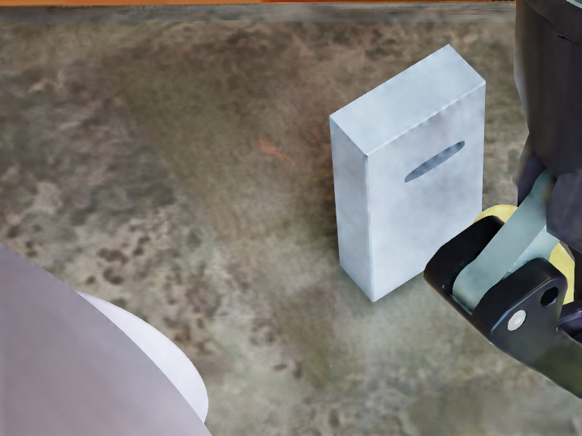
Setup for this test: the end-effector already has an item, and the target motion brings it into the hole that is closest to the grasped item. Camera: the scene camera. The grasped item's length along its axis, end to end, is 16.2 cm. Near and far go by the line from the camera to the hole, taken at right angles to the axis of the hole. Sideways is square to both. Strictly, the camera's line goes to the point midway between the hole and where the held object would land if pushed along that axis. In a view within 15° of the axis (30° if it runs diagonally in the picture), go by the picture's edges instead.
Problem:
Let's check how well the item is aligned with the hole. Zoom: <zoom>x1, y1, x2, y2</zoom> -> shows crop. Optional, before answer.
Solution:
<zoom>360, 70, 550, 260</zoom>
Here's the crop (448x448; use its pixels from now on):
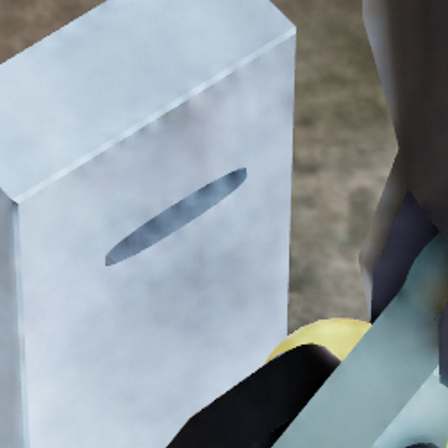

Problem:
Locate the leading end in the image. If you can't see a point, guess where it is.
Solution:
(291, 335)

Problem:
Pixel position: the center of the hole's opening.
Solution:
(176, 216)

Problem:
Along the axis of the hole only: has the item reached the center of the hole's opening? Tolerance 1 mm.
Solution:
no

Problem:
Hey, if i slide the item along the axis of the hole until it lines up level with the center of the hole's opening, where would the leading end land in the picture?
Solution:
(166, 203)

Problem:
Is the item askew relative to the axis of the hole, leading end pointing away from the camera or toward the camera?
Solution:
away

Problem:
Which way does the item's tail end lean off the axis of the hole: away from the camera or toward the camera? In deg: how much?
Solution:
toward, 3°

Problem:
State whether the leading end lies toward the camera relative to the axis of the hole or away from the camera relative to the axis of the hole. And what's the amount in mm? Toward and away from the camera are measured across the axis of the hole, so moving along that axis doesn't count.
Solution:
toward, 4.6 mm

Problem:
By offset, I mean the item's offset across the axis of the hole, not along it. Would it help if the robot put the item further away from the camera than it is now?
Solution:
Yes
